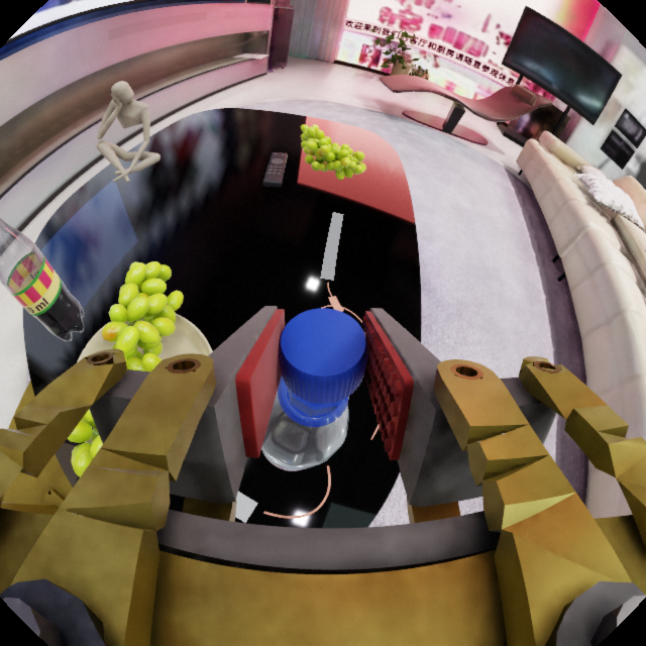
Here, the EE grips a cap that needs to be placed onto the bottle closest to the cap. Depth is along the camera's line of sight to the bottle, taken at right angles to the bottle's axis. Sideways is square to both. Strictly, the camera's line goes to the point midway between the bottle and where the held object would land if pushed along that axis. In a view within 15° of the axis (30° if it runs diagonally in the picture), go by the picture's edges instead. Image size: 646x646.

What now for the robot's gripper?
Tilt the cap's top 11 degrees right and 7 degrees to the near side, pivoting on its leading end. Move the cap 1.6 mm to the near side. Then push it straight on.
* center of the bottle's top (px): (319, 379)
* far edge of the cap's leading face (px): (336, 335)
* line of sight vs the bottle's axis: 21 degrees
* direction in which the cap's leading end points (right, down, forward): [-0.01, 0.65, 0.76]
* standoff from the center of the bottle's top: 10.0 mm
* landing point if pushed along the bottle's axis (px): (318, 375)
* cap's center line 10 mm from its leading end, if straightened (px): (327, 354)
